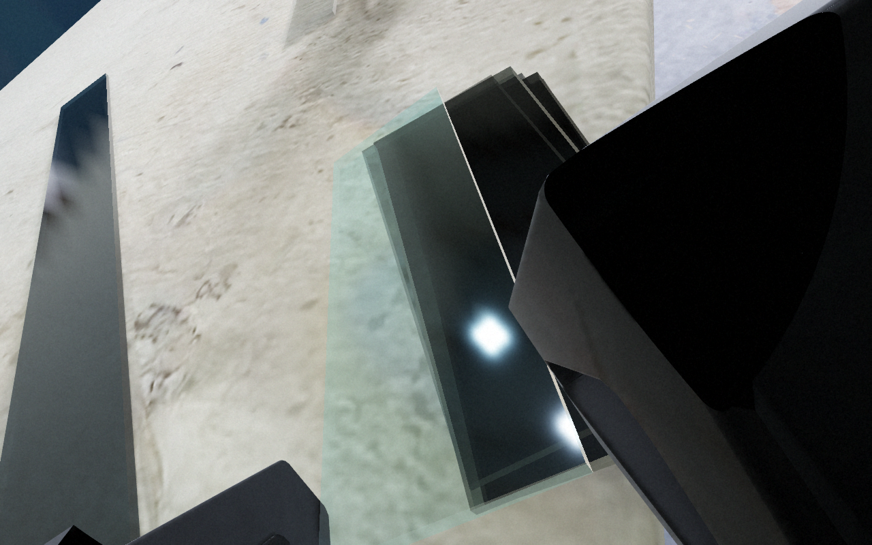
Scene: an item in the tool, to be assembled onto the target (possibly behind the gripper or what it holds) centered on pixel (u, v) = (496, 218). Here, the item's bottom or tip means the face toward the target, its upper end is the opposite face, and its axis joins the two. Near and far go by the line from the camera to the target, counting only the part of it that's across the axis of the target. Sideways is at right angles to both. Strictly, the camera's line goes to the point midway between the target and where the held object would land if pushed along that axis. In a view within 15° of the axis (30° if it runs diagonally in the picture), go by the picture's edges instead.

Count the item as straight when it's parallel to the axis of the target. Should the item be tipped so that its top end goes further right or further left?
right
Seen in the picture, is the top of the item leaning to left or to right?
left
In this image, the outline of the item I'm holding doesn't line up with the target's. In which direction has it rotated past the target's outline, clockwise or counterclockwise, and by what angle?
Clockwise, 2°.
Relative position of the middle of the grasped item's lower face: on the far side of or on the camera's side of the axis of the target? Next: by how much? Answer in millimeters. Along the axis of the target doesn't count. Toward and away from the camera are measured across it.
3.1 mm to the camera's side
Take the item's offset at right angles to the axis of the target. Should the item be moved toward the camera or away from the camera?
away from the camera
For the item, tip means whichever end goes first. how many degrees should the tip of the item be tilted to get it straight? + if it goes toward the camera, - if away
-7°
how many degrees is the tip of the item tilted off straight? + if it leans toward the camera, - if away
+7°
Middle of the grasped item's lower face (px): x=407, y=241
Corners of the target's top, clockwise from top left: x=372, y=143, x=510, y=64, x=775, y=388, x=469, y=514
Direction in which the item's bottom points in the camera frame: [0.48, 0.63, 0.61]
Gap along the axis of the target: 13.6 mm
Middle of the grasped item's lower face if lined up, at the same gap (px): x=480, y=187
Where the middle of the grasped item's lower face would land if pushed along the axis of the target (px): x=428, y=269
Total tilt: 7°
